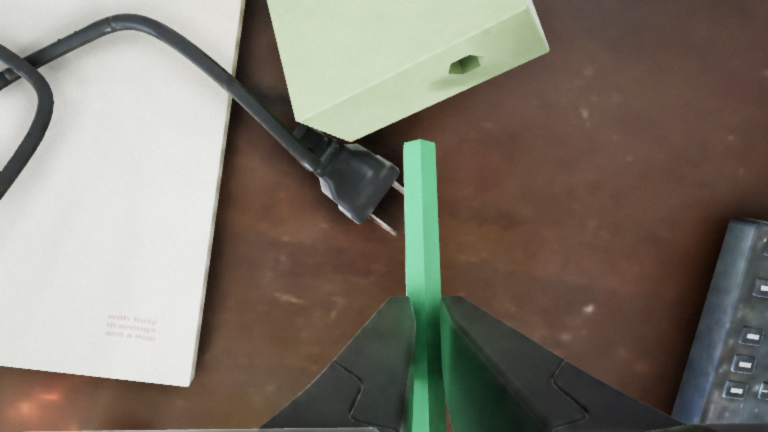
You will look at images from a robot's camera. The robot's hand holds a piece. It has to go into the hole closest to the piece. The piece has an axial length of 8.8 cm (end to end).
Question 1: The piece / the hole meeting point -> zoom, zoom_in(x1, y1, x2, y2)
zoom_in(260, 30, 560, 330)
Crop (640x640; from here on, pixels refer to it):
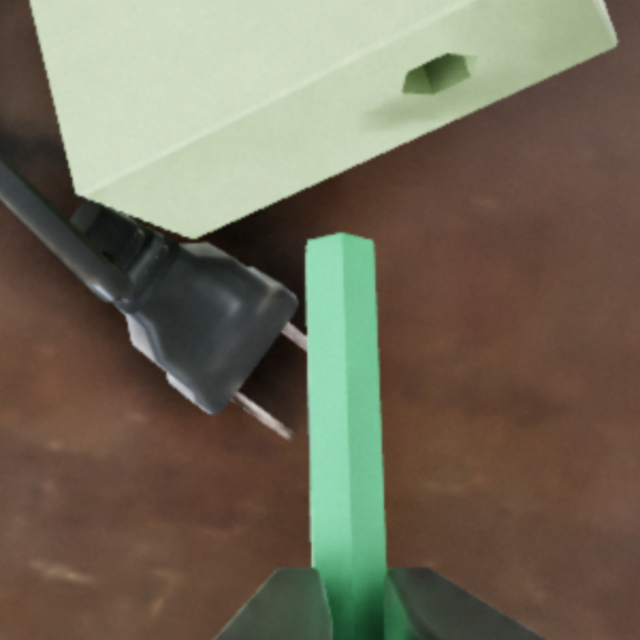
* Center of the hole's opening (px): [439, 74]
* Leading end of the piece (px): [339, 247]
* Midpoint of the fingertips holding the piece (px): [340, 621]
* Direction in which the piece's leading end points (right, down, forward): [-0.01, -0.96, 0.30]

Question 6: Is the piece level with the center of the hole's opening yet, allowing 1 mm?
No
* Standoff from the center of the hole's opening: 13.7 mm
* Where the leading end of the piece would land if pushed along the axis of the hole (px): [305, 131]
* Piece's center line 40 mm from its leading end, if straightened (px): [447, 622]

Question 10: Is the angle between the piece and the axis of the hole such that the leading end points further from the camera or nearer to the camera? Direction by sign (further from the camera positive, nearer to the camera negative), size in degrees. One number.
8

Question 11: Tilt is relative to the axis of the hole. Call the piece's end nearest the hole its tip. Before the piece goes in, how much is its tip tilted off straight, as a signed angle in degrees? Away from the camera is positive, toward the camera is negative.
+8°

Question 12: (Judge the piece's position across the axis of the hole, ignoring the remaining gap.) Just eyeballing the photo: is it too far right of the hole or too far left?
It's too far left.

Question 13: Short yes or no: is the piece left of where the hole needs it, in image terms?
Yes

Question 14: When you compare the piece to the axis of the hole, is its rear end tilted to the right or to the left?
Left

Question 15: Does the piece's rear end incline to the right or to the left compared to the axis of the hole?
Left

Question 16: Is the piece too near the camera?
No

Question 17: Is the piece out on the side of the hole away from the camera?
Yes
